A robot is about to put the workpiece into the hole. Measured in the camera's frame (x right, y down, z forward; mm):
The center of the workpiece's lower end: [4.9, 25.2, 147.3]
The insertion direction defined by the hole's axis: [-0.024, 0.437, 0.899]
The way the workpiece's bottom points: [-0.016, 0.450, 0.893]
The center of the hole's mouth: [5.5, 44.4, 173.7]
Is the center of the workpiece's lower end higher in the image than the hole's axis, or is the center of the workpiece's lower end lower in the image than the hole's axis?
Higher

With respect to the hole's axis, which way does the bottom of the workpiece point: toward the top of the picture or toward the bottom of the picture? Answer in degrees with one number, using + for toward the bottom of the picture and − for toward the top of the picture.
+1

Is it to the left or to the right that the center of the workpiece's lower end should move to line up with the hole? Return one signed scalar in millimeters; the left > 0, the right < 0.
-1

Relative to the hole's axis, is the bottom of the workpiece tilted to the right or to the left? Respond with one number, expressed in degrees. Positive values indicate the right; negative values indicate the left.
0
